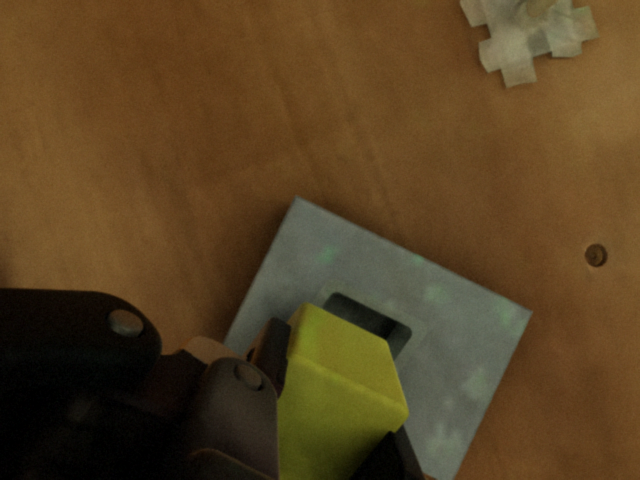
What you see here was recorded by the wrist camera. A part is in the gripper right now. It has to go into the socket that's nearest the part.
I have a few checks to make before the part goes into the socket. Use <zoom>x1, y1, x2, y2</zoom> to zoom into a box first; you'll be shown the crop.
<zoom>200, 160, 520, 480</zoom>
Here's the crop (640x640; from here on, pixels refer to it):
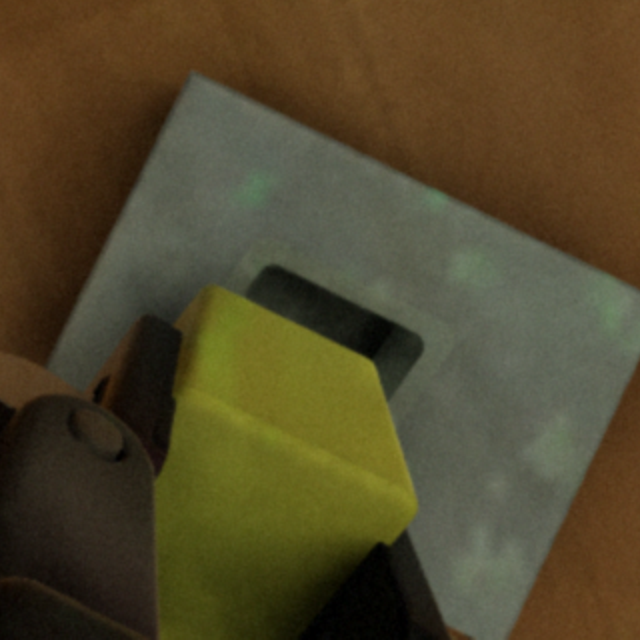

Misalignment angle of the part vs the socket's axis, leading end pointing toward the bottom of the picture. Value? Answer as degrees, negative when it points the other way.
-11

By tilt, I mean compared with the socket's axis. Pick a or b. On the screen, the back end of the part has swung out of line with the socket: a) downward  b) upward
a

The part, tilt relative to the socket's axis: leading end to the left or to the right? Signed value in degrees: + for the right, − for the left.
+3

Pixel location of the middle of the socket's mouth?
(294, 375)

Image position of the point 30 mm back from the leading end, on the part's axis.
(225, 518)

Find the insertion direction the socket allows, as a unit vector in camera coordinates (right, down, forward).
[-0.02, 0.02, 1.00]

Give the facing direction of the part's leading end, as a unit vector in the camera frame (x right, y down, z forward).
[0.04, -0.17, 0.99]

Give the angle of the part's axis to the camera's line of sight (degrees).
26 deg

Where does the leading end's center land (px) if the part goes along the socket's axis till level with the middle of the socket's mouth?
(235, 375)

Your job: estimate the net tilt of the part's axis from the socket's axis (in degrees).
11 deg
